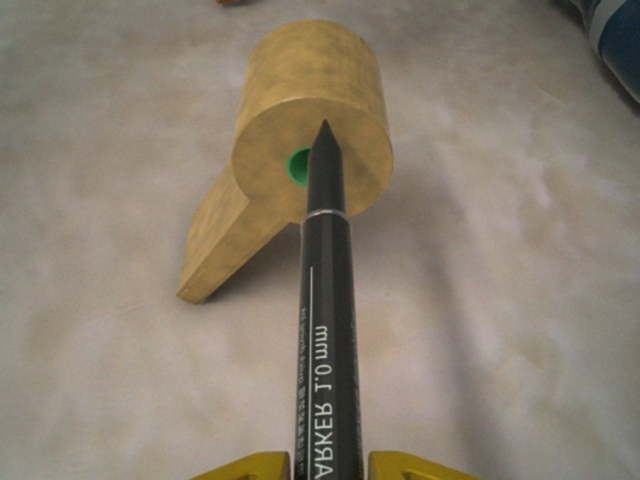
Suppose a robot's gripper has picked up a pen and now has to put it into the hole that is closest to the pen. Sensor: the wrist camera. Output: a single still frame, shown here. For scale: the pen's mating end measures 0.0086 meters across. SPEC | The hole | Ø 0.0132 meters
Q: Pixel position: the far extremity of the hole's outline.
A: (312, 185)
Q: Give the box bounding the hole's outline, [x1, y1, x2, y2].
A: [289, 148, 335, 185]
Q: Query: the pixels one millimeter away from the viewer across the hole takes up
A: 2.8
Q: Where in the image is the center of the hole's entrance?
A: (312, 167)
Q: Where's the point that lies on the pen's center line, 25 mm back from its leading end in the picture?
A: (325, 181)
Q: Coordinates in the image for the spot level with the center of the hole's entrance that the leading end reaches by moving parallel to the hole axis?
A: (325, 113)
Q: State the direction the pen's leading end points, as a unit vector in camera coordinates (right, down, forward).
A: [0.00, -0.71, 0.70]
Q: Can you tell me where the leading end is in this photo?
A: (325, 119)
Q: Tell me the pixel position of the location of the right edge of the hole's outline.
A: (335, 167)
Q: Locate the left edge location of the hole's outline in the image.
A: (289, 167)
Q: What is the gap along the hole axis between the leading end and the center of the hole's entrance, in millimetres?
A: 2.8 mm
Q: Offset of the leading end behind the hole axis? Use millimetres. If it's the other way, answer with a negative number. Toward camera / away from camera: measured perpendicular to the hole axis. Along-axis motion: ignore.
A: -18.0
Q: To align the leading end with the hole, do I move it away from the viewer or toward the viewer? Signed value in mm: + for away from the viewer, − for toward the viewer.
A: 18.0
